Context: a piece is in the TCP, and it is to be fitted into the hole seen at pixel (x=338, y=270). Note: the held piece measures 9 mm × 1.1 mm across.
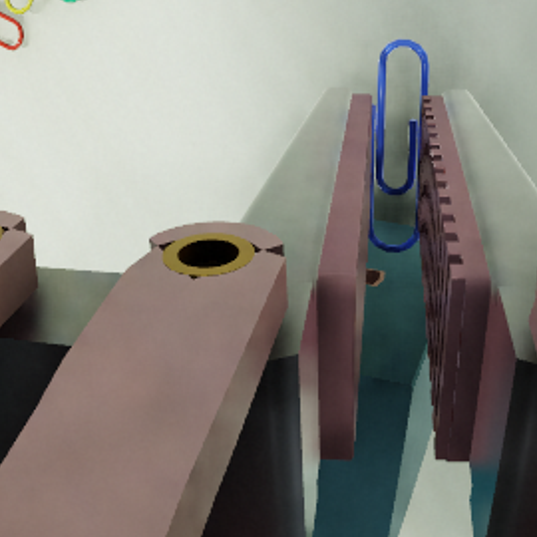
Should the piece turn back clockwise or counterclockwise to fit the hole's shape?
clockwise
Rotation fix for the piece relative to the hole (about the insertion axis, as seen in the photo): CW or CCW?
CW
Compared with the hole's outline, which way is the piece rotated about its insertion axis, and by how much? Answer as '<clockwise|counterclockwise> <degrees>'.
counterclockwise 10
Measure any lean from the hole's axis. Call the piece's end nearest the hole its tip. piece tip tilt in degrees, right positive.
4
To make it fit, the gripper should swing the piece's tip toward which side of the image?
Left
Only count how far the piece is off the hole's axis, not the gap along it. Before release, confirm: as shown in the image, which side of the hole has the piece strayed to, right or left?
Right
